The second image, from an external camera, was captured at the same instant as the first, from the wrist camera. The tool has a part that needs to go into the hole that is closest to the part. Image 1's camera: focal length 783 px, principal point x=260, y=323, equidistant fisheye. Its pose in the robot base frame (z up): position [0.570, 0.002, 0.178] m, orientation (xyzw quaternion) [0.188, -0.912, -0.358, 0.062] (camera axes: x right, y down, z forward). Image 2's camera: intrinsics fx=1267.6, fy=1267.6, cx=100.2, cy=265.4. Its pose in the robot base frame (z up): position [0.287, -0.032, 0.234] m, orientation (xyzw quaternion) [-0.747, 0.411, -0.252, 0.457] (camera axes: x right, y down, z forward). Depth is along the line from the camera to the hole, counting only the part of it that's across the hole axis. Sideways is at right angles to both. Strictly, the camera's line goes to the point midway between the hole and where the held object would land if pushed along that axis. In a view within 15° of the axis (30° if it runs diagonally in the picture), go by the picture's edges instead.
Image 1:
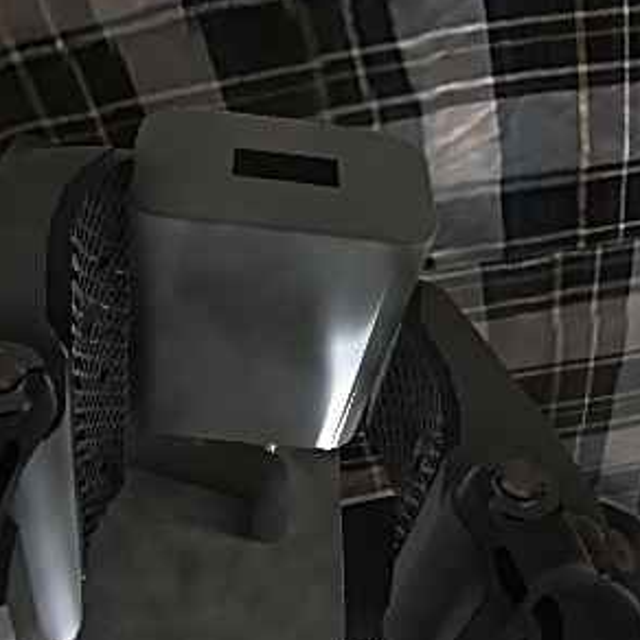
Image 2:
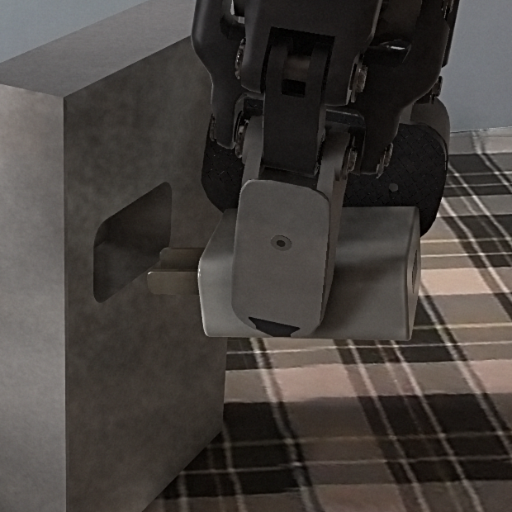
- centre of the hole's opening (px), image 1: x=193, y=474
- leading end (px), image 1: x=234, y=437
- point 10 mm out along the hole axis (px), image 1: x=212, y=444
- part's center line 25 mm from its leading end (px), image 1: x=250, y=357
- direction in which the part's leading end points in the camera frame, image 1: [-0.12, 0.62, 0.77]
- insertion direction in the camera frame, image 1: [-0.39, 0.67, 0.63]
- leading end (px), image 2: x=154, y=270
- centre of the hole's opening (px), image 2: x=134, y=241
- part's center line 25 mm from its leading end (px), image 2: x=252, y=270
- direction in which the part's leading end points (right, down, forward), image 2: [-0.95, 0.00, 0.32]
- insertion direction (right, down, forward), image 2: [-0.84, -0.24, 0.48]
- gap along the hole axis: 8.8 mm
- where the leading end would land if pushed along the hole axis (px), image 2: x=124, y=262
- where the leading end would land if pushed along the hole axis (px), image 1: x=218, y=463
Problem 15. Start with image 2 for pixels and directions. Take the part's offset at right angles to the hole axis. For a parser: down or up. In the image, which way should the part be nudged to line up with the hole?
up
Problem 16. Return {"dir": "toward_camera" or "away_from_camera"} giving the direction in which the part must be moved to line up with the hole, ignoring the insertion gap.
{"dir": "away_from_camera"}
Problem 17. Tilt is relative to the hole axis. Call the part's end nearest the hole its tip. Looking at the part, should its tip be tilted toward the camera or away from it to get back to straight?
away
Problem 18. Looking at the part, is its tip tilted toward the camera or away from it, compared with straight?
toward
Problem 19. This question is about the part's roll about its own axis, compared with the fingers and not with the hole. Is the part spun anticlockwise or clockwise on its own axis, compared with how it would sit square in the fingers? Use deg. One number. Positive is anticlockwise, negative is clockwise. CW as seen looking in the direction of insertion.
1.2
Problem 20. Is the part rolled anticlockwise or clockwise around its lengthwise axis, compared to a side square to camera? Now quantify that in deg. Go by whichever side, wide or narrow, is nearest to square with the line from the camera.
anticlockwise, 26.3°
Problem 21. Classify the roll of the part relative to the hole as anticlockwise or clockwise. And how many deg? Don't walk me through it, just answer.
anticlockwise, 2.0°
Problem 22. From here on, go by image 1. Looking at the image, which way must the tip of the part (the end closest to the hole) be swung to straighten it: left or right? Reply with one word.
left
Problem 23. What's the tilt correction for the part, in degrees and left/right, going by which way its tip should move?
11.2° left
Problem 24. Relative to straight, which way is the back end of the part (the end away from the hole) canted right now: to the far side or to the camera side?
Camera side
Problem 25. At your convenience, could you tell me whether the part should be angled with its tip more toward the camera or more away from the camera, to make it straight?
Toward
